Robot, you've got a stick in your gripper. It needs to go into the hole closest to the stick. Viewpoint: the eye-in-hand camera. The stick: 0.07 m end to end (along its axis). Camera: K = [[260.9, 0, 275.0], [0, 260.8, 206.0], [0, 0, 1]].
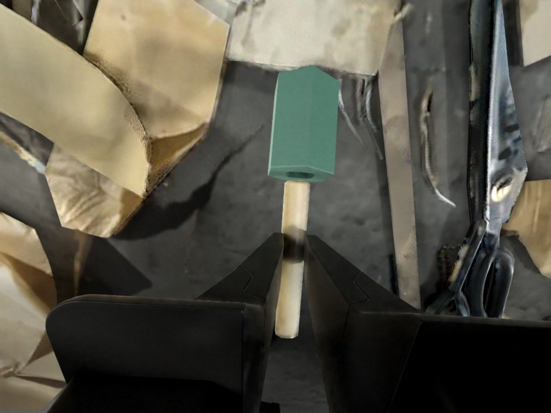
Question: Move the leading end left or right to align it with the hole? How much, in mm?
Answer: right, 0.4 mm

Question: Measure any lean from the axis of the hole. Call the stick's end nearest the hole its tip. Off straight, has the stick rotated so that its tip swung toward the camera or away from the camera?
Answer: Toward the camera

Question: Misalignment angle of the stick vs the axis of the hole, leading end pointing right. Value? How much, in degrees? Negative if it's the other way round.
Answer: 0

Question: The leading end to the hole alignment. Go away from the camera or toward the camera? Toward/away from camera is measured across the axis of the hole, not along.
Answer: away

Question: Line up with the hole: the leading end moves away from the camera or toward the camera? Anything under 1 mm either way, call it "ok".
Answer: away
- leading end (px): (297, 180)
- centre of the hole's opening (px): (299, 175)
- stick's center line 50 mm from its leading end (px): (289, 292)
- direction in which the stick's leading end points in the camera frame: [0.06, -0.99, -0.16]
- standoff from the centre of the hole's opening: 3.9 mm
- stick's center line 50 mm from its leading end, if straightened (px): (288, 303)
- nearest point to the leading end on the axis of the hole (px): (298, 183)
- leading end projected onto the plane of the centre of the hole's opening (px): (298, 171)
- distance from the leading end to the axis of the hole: 6.4 mm
